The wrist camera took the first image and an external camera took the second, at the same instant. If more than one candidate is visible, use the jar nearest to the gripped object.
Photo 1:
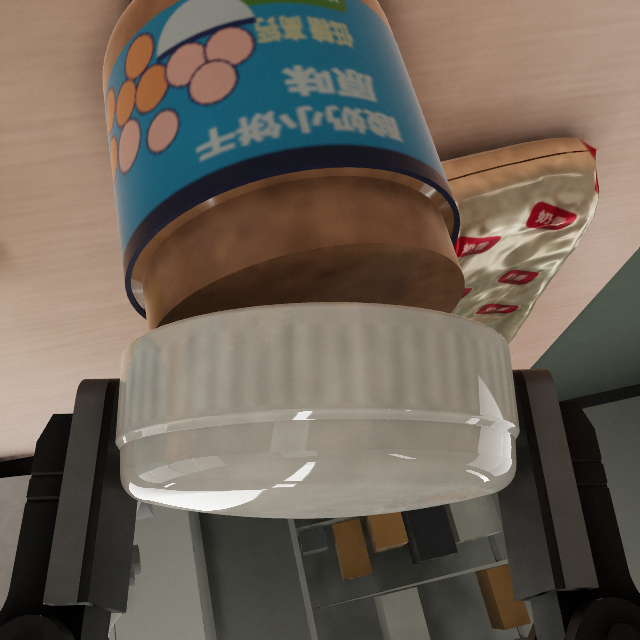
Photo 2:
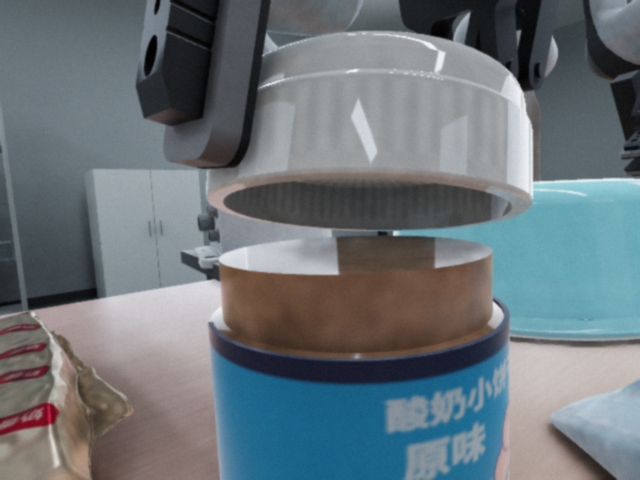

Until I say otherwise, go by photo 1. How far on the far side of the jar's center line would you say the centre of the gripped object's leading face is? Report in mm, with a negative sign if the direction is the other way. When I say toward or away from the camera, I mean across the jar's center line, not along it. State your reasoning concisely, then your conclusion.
Photo 1: leading end at (316, 364), jar at (311, 328)
Photo 2: leading end at (361, 213), jar at (351, 248)
Let g be the gap along the axis, d the offset away from photo 1's camera, and s the offset to the right in photo 1
s ≈ -0.7 mm
In photo 1 it looks 6.7 mm out along the axis: 0.92 g + 0.38 d = 6.7
In photo 2 it looks 2.6 mm across the axis (right is positive): -0.76 d - 0.65 s = 2.6
Solving: g = 8.4 mm, d = -2.8 mm
=> -2.8

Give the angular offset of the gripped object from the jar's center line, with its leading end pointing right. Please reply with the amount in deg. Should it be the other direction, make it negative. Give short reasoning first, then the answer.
Leading end at (316, 364)
20 mm back along its center line: (318, 473)
If it were straight, that would be at (341, 469)
The difference has a component of 22.6 px left
At about 5.66 px/mm, that's 22.6 / 5.66 = 4.0 mm
Its tail end leans asin(4.0 / 20) = 12° that way, so its leading end points right
=> 12

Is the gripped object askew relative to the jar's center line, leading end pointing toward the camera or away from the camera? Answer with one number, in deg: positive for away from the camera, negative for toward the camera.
-5

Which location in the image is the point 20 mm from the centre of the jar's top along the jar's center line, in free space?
(334, 426)

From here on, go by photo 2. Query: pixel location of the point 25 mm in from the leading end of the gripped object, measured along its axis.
(364, 110)

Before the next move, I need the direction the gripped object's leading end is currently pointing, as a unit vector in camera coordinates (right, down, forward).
[-0.04, 0.99, -0.09]

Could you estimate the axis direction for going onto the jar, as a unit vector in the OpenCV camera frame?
[0.04, 0.99, 0.11]

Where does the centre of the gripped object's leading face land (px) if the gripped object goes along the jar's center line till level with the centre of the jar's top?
(362, 249)

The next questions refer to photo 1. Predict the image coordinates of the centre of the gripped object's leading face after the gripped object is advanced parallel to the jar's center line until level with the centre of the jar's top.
(306, 324)

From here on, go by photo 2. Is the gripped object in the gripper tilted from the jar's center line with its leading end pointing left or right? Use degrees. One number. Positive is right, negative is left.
-4

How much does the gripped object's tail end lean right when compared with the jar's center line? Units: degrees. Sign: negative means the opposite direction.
4
